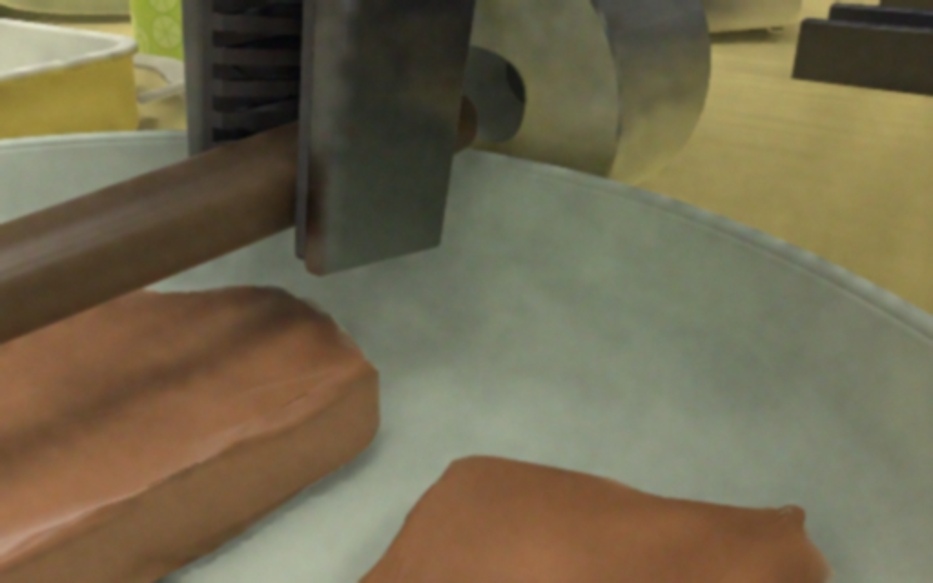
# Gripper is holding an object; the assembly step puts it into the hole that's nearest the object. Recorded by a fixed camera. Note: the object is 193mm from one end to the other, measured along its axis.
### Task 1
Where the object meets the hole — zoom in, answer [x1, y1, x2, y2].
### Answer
[210, 0, 660, 450]
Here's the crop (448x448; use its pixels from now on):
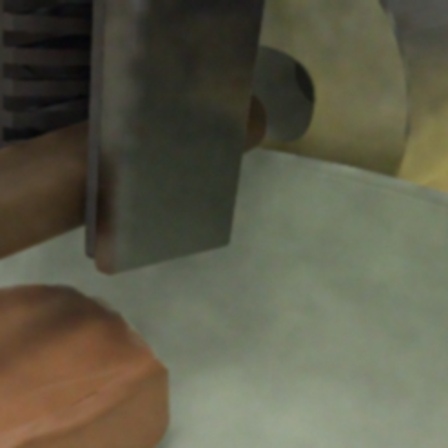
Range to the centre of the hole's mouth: 14.4 cm
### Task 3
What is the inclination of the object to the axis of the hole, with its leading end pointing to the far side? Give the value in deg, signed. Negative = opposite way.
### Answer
0
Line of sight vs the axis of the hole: 39°
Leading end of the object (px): (245, 112)
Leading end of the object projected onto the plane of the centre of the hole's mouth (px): (276, 101)
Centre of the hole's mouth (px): (269, 93)
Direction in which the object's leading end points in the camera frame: [0.62, -0.38, 0.69]
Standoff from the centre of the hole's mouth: 8.4 mm
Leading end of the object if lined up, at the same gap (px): (238, 104)
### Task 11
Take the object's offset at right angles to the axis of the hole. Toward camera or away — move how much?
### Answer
0.9 mm away from the camera.
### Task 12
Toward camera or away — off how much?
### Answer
0.9 mm toward the camera.
